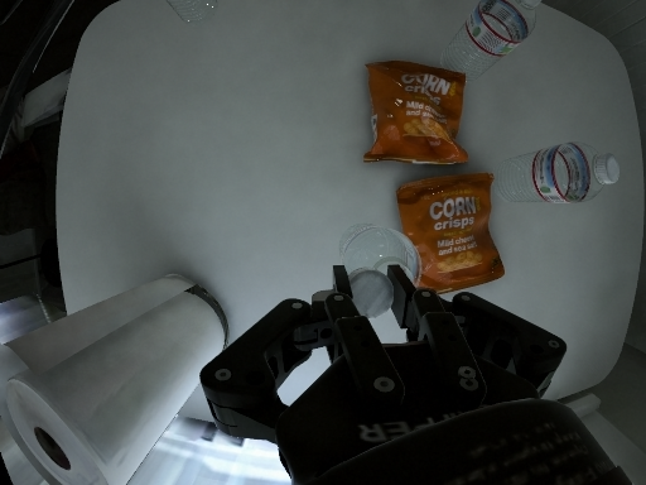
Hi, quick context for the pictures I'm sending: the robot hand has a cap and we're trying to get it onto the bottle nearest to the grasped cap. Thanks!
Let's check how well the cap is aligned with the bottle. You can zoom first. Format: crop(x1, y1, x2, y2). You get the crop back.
crop(250, 220, 440, 410)
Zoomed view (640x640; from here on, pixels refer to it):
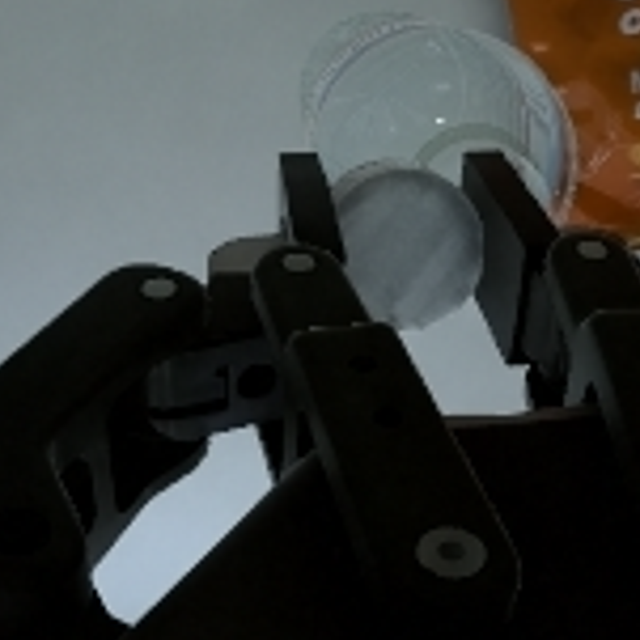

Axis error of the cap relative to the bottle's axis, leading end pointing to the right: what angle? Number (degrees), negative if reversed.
-3.1

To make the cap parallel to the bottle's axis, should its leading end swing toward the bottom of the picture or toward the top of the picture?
up

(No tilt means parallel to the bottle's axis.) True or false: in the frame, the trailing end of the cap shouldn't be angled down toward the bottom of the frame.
False

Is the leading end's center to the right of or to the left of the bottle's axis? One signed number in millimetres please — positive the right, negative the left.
-20.6
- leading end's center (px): [389, 237]
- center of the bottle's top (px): [474, 196]
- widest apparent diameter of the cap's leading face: 160 px
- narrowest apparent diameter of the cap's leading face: 153 px
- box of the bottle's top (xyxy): [402, 124, 544, 266]
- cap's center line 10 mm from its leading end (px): [400, 248]
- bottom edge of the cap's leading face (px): [388, 315]
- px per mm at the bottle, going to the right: 4.8
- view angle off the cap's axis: 14.5°
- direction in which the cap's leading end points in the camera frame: [-0.03, -0.02, 1.00]

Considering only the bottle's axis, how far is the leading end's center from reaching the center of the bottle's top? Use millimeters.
Hard to tell at this size: roughly 16 to 37 mm. A closer look would settle it.
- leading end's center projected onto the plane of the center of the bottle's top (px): [374, 204]
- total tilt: 6.2°
